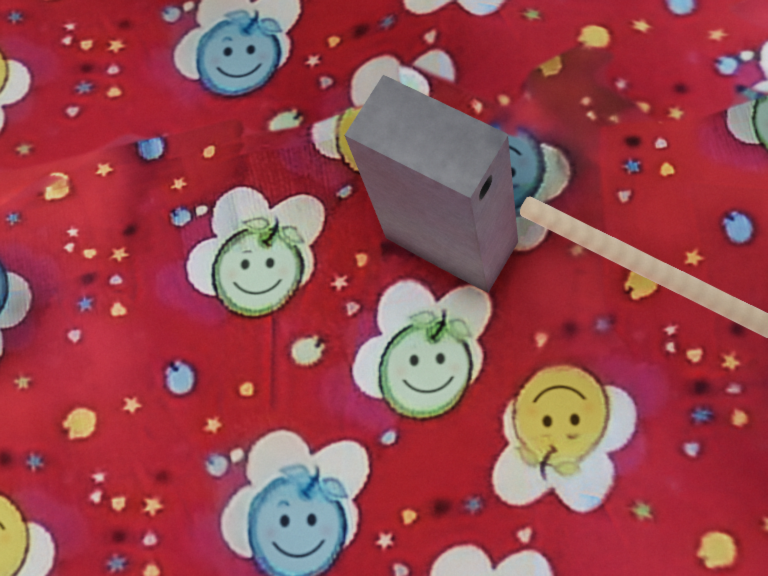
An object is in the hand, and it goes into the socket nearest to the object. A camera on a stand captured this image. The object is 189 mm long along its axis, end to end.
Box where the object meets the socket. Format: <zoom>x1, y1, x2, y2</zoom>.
<zoom>450, 120, 690, 360</zoom>
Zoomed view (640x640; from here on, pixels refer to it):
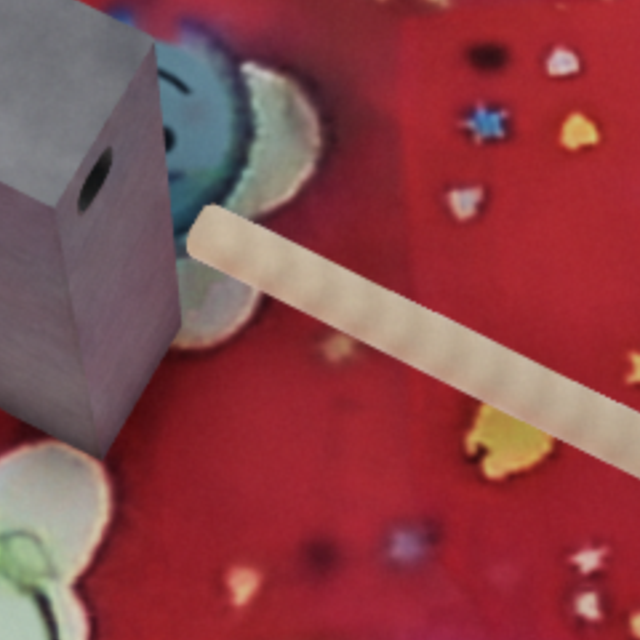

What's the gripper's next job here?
Shift the object 2.5 mm closer to the camera. Then push it straight in.

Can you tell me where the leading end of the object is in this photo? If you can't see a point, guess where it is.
(196, 227)

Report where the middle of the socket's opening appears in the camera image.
(95, 180)

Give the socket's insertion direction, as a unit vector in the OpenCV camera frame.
[-0.85, -0.45, 0.27]

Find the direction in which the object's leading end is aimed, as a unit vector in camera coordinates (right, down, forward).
[-0.85, -0.46, 0.26]

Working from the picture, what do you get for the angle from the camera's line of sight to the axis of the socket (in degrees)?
76

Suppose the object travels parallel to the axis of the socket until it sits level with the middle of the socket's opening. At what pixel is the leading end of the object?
(102, 180)
